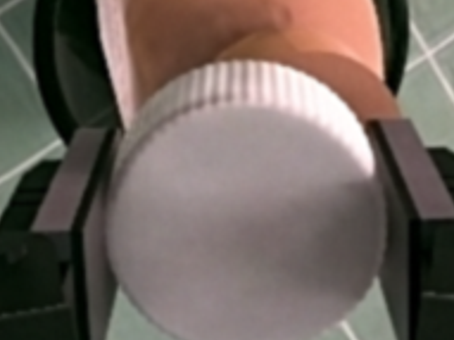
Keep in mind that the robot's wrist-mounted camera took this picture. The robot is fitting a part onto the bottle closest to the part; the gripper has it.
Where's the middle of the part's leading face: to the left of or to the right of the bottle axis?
Left

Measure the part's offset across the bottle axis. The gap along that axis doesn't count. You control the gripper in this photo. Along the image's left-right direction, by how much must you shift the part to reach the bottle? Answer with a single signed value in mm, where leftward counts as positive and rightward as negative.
-11.8 mm

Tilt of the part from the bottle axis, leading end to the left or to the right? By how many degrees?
Right, 12°

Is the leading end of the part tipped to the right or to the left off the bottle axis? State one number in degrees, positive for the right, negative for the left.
12

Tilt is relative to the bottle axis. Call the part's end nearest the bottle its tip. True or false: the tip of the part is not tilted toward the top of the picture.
False

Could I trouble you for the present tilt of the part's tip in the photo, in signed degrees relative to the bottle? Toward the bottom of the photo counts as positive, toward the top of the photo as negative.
-2°

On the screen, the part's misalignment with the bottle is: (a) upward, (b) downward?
(b) downward

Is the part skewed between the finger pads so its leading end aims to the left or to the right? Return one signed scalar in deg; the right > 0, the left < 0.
0
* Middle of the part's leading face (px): [244, 183]
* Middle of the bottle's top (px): [306, 152]
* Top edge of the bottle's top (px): [307, 49]
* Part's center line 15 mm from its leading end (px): [245, 231]
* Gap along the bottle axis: 6.0 mm
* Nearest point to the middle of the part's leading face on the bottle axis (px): [317, 166]
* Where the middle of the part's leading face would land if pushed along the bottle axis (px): [236, 168]
